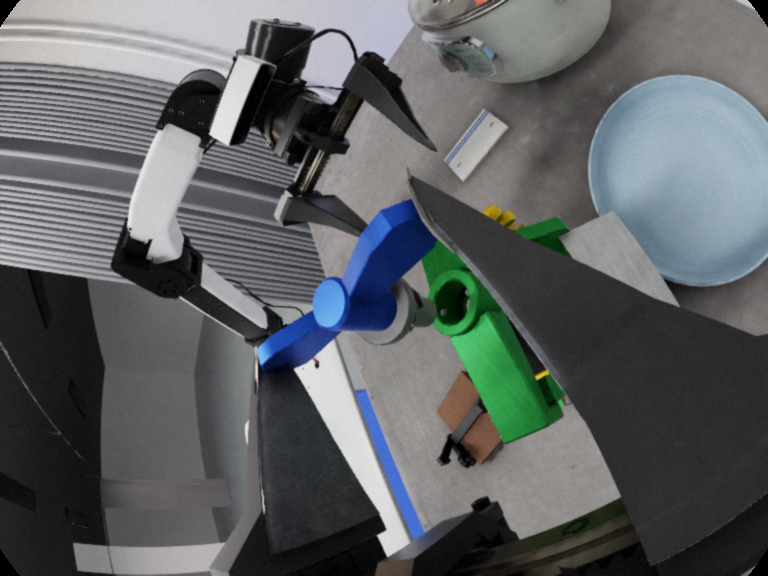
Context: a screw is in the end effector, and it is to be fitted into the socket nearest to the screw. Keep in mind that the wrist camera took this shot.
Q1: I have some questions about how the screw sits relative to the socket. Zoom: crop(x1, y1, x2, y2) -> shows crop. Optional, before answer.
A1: crop(270, 200, 490, 420)
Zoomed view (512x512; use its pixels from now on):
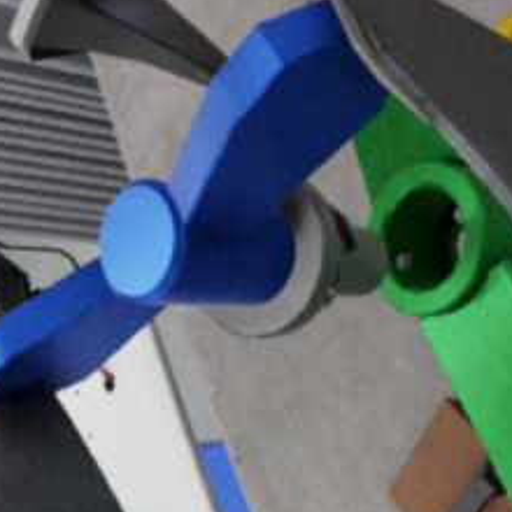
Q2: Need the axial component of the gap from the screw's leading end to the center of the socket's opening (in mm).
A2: 17.0 mm
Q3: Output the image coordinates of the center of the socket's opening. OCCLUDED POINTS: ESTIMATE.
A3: [420, 237]
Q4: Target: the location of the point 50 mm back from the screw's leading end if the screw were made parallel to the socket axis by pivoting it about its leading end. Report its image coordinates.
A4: [95, 234]
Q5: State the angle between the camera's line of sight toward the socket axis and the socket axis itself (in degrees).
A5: 40 degrees
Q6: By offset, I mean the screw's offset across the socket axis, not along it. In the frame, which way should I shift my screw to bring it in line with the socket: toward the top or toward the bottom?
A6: top
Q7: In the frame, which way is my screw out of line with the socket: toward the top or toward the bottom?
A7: bottom
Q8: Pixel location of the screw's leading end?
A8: [362, 261]
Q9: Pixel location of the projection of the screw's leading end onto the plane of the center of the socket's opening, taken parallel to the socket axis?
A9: [424, 267]
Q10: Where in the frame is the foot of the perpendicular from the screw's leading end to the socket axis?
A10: [358, 228]
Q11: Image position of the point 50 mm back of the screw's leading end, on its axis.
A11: [149, 242]
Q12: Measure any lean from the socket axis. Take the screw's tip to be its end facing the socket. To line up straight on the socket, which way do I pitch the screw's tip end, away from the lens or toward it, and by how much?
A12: Toward the lens, 14°
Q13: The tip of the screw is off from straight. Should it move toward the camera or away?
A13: toward
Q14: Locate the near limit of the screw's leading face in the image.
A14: [392, 265]
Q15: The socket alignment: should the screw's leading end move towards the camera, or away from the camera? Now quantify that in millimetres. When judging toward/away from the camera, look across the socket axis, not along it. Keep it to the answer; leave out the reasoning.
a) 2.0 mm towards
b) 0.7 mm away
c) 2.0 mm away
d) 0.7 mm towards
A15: c
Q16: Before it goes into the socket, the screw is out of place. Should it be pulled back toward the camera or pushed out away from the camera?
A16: Pushed out
